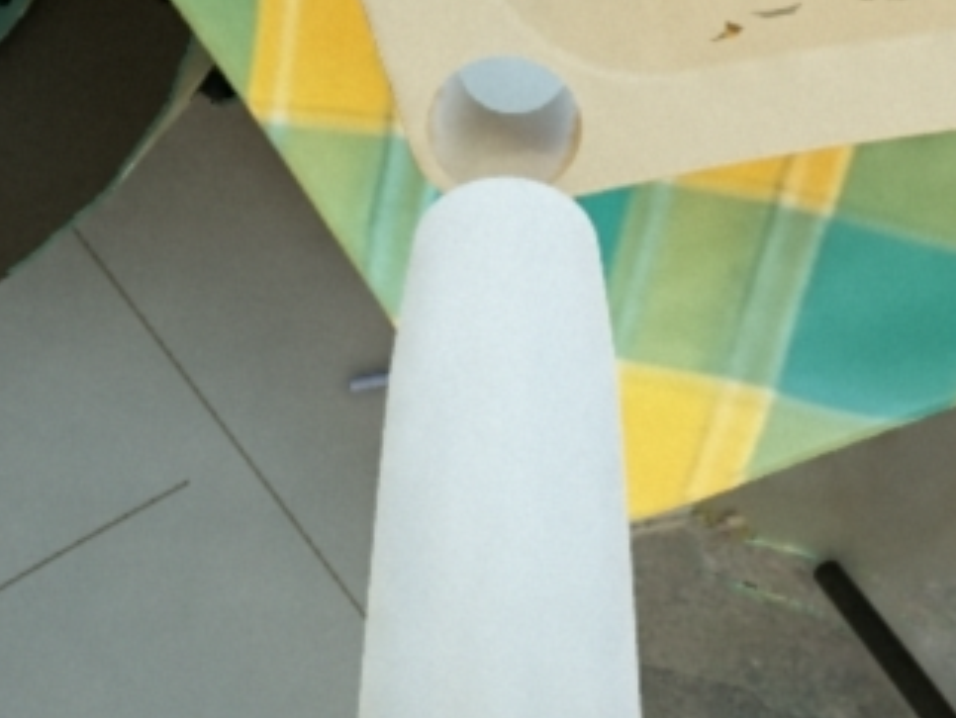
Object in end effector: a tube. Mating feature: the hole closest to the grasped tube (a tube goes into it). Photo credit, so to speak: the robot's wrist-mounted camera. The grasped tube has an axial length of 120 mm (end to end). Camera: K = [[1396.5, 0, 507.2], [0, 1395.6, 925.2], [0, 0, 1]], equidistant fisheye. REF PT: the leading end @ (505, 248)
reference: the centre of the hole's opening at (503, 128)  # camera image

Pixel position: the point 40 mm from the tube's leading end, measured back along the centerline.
(500, 618)

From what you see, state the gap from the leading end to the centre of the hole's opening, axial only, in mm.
36 mm

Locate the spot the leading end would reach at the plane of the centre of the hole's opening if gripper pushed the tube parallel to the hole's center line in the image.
(519, 131)

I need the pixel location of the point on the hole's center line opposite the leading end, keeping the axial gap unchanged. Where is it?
(485, 243)

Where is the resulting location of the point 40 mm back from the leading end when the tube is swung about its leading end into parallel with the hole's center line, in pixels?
(477, 489)

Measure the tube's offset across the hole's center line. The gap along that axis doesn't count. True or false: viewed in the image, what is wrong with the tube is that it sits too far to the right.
True

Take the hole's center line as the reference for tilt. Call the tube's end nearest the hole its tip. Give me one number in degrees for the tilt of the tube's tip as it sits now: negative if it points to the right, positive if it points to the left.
+4°

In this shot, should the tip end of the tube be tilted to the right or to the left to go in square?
It should be tilted to the right.

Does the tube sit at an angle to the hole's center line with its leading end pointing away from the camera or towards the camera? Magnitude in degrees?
towards, 15 deg

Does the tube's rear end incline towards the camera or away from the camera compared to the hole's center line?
away

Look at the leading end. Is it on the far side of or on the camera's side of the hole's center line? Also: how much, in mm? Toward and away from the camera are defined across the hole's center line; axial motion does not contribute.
0 mm
